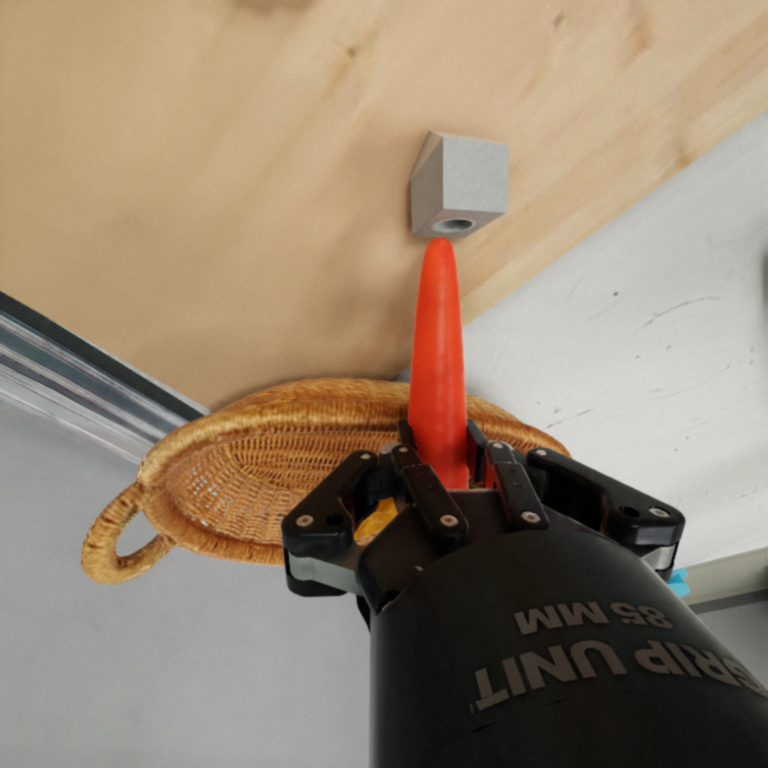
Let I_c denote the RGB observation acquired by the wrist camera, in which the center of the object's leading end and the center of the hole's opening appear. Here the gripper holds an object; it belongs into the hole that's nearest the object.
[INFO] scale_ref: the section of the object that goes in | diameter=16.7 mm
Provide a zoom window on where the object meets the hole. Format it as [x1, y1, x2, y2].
[380, 180, 540, 340]
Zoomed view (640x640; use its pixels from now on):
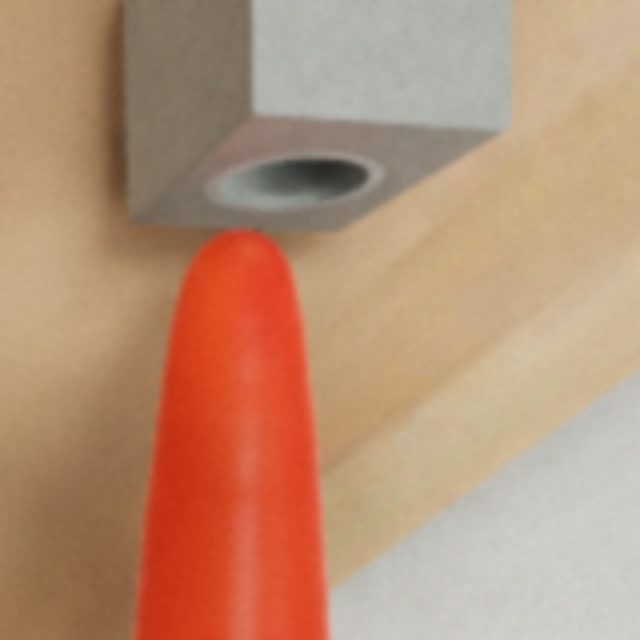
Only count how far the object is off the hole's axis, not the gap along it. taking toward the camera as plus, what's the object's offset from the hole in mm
+2.8 mm
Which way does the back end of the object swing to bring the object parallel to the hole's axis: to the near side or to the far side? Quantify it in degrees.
near side, 7.1 deg
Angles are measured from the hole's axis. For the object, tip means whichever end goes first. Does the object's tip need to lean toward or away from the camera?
It needs to lean away from the camera.
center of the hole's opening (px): (293,183)
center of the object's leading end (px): (237,229)
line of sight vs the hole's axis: 73.4 deg
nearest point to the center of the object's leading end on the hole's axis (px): (293,230)
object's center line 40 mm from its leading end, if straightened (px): (239,544)
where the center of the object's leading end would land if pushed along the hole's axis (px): (236,182)
